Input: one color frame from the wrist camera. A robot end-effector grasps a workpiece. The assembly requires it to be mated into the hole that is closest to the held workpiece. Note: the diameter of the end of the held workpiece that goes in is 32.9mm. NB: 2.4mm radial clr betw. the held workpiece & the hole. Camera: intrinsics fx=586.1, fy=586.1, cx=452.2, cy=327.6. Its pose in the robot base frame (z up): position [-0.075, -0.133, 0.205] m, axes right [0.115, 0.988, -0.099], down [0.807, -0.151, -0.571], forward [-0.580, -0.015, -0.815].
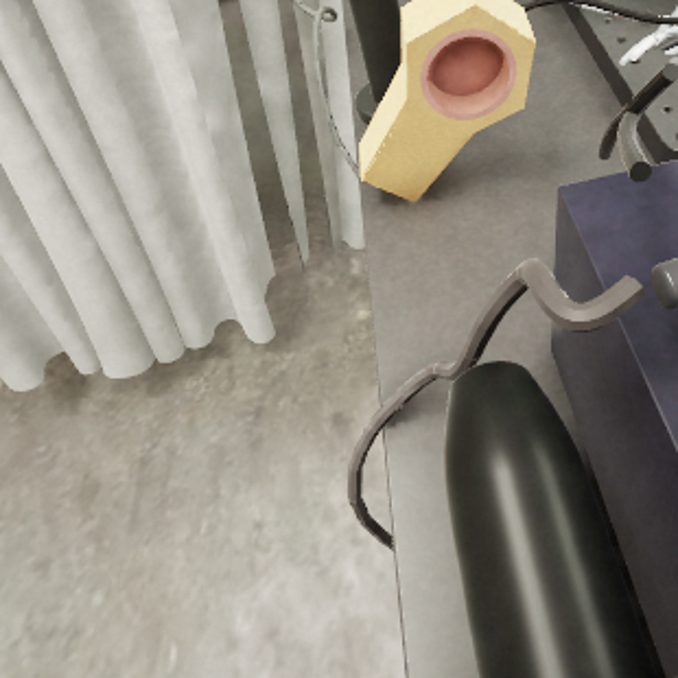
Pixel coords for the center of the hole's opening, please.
x=468, y=77
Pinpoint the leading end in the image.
x=488, y=381
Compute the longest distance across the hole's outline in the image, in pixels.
84
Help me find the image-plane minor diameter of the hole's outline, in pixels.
75
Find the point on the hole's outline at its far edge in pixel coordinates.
x=474, y=113
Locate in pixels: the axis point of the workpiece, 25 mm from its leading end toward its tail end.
x=507, y=455
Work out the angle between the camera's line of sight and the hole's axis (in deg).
32
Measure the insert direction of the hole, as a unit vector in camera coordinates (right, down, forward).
[-0.11, -0.81, 0.58]
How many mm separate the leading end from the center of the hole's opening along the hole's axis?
155 mm
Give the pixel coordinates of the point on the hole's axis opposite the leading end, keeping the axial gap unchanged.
x=535, y=366
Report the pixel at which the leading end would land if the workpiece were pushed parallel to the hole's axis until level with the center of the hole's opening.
x=438, y=91
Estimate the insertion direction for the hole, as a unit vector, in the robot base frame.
[-1.00, 0.00, 0.00]
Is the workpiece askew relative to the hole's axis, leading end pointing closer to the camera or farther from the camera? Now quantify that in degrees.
1° farther
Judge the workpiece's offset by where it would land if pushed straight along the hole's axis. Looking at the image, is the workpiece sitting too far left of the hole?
Yes
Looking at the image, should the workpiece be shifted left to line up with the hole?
No
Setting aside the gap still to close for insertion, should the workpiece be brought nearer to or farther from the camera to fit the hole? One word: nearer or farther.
nearer
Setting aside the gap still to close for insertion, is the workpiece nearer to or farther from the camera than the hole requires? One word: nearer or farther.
farther
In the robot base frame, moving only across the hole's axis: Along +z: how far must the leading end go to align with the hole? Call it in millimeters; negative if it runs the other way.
5
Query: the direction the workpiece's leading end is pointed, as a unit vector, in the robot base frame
[-1.00, -0.06, -0.02]
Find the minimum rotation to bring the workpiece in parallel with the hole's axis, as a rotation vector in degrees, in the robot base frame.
[0, 1, -4]
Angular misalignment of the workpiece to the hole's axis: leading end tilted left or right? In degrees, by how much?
4° left
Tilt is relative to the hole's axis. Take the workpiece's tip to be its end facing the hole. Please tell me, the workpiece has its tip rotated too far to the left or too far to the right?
Too far to the left.
